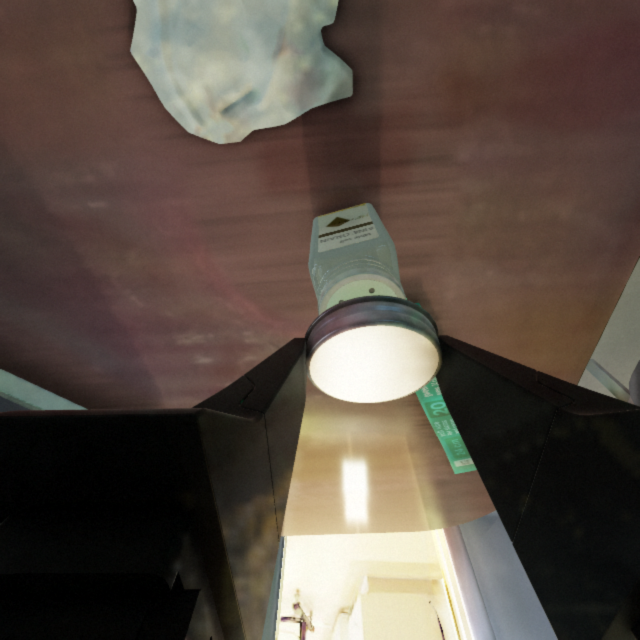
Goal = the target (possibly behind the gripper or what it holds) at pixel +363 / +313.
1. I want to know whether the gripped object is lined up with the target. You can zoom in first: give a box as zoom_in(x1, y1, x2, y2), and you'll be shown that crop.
zoom_in(230, 200, 480, 450)
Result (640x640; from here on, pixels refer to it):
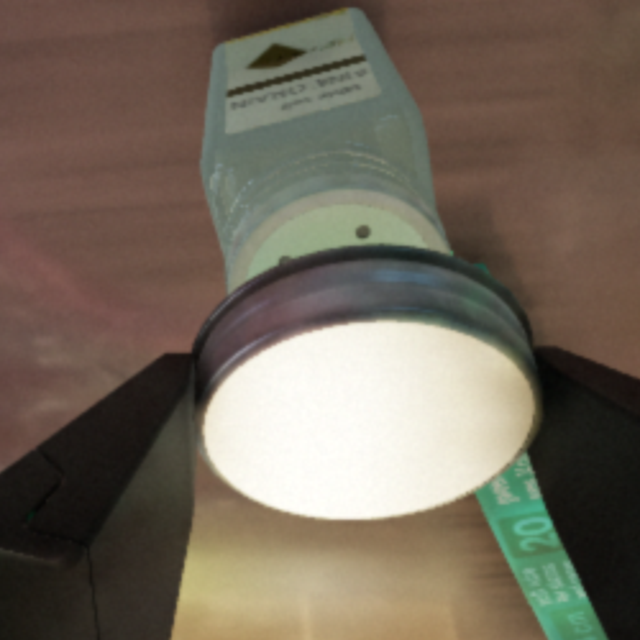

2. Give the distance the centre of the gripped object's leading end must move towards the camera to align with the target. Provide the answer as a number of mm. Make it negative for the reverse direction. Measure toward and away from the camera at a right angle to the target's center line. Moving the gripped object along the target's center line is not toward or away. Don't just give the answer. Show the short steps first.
Leading end at (357, 369), target at (341, 291)
Gap along the axis ≈ 31.4 mm
Pushed straight on, it lands at (334, 253)
Its miss has a component of 38.8 px closer to the camera
Scale that way ≈ 5.09 px/mm
Offset = 38.8 / 5.09 = 7.6 mm
Answer: -7.6

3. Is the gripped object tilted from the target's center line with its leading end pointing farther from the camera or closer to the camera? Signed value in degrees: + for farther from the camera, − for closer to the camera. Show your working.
Leading end at (357, 369)
10 mm back along its center line: (365, 430)
If it were straight, that would be at (367, 418)
The difference has a component of 12.4 px farther from the camera
At about 6.1 px/mm, that's 12.4 / 6.1 = 2.0 mm
Its rear end leans asin(2.0 / 10) = 12° that way, so its leading end points closer to the camera
Answer: -12

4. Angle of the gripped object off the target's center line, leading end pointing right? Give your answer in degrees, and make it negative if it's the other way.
3
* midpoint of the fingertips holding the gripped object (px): (339, 388)
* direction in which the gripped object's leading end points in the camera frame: [0.02, -0.71, 0.70]
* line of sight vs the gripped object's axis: 50°
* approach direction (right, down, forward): [0.01, -0.54, 0.84]
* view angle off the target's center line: 33°
